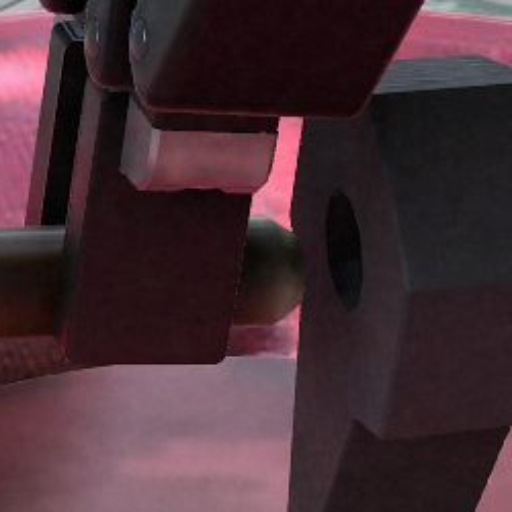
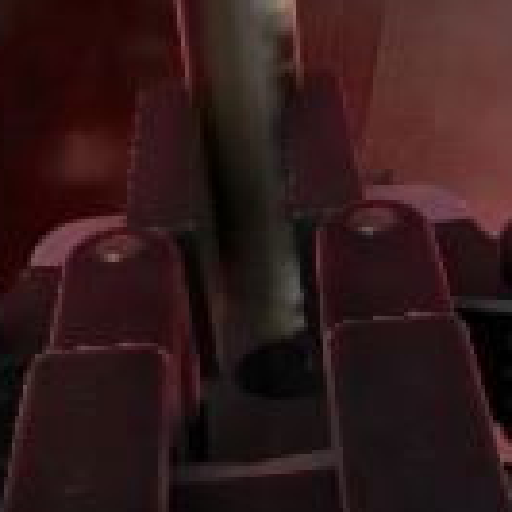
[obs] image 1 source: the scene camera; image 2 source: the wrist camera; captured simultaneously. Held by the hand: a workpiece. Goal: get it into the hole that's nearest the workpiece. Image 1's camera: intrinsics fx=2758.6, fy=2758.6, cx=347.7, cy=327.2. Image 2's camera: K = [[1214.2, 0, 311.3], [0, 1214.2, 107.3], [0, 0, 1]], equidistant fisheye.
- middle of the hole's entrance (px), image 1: [343, 250]
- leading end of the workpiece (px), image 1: [303, 270]
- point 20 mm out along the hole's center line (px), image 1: [203, 263]
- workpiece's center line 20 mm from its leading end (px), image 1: [162, 276]
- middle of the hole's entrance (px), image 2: [290, 369]
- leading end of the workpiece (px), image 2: [274, 327]
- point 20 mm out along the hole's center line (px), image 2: [279, 244]
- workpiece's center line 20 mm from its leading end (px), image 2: [259, 203]
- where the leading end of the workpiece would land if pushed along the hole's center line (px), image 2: [277, 365]
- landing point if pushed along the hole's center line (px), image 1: [347, 266]

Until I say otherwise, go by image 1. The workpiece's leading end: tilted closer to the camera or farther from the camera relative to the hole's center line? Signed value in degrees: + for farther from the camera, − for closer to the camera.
+3

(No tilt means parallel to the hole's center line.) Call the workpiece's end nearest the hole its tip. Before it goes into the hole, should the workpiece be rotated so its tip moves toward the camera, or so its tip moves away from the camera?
It should be rotated so its tip moves toward the camera.

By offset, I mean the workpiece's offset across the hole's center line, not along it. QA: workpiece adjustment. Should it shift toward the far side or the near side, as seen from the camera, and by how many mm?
Far side, 0.9 mm

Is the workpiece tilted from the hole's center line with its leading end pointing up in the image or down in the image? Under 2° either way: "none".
down

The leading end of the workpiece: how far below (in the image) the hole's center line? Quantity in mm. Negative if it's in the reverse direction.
+2.2
